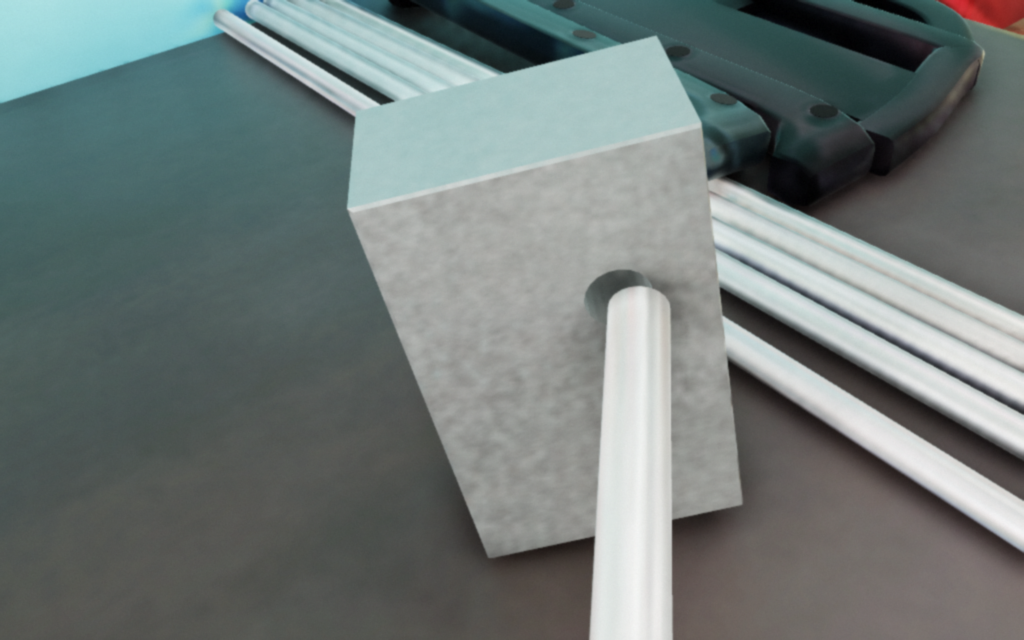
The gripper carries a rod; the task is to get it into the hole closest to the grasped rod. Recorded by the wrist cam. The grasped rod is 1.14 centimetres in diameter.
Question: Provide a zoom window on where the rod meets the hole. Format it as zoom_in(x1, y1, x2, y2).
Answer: zoom_in(470, 210, 750, 490)
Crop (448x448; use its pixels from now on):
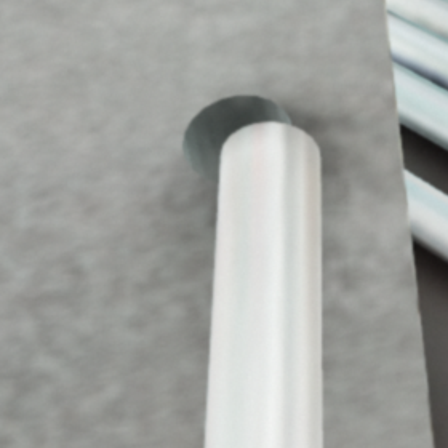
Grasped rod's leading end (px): (270, 156)
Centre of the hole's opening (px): (237, 140)
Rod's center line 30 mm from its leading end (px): (265, 365)
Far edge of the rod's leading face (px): (280, 189)
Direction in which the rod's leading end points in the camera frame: [0.11, -0.73, 0.68]
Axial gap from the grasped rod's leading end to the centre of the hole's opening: 4 mm
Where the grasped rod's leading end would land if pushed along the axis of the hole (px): (264, 137)
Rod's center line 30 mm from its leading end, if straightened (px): (326, 340)
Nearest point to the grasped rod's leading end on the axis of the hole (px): (243, 159)

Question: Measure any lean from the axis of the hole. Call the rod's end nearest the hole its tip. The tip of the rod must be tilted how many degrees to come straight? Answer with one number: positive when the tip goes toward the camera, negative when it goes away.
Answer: -4°

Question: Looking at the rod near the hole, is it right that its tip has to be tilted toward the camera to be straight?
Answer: No
